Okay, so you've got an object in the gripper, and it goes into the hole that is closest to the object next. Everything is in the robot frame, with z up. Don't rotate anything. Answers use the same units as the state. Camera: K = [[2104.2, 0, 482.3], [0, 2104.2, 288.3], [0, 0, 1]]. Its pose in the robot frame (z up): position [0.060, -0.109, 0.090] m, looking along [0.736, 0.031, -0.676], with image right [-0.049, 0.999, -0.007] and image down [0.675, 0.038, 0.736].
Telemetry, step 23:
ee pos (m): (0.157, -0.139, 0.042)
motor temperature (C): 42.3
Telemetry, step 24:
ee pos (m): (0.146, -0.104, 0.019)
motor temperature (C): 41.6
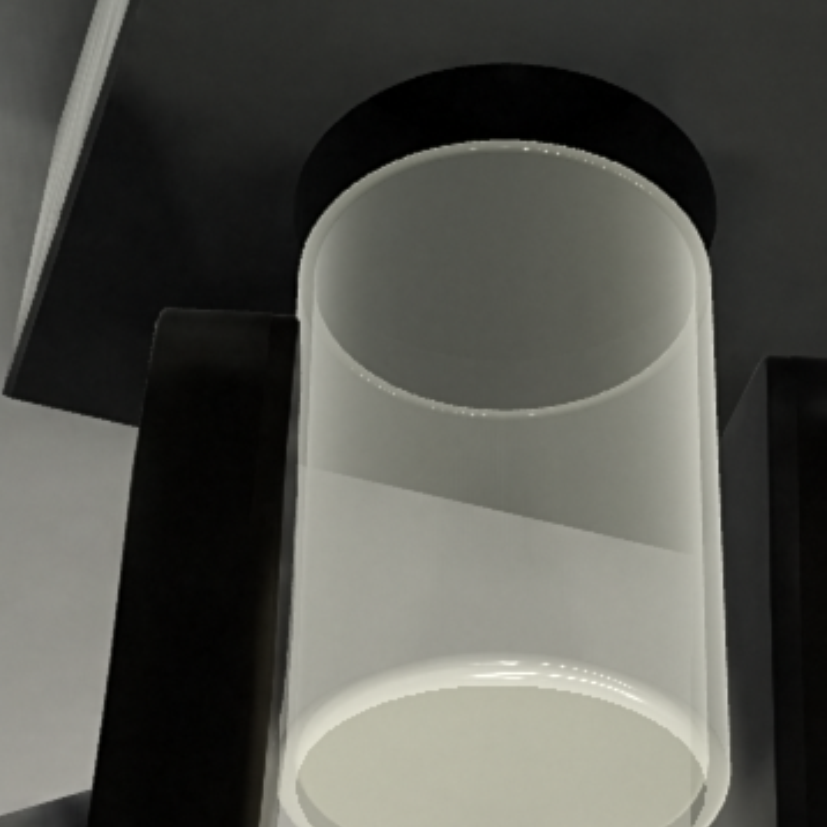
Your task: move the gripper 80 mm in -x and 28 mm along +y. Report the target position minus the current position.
(-0.080, 0.028, 0.000)

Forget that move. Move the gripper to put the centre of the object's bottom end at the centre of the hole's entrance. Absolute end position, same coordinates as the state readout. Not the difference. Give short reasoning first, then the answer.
Now at (0.146, -0.104, 0.019)
Move by (-0.002, 0.000, -0.003)
x: 0.146 - 0.002 = 0.144
y: -0.104 + 0.000 = -0.104
z: 0.019 - 0.003 = 0.016
Answer: (0.144, -0.104, 0.016)
